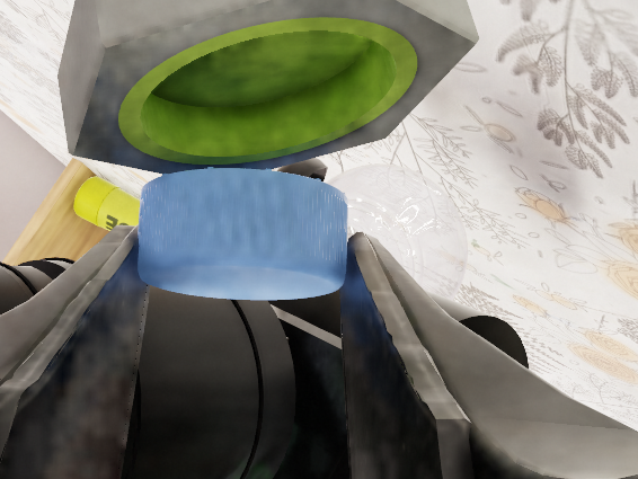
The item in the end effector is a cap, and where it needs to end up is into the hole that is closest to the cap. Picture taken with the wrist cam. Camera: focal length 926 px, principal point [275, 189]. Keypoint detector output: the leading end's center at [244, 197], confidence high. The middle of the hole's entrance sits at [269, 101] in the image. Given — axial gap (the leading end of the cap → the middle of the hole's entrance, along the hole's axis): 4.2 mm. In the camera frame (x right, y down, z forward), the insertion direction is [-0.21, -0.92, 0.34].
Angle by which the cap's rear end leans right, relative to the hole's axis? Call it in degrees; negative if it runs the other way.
-14
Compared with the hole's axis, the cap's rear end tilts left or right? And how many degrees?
left, 14°
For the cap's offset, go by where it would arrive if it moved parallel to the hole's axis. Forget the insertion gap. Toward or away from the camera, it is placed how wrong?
Too far away from the camera
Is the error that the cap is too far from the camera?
Yes
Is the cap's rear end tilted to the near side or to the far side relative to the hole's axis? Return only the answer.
far side
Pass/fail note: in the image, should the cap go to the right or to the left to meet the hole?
To the right
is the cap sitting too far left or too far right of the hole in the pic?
too far left
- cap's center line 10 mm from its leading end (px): [241, 259]
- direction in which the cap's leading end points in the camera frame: [0.04, -0.96, 0.28]
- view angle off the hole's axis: 65°
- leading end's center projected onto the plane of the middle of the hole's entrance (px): [239, 173]
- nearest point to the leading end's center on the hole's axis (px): [276, 128]
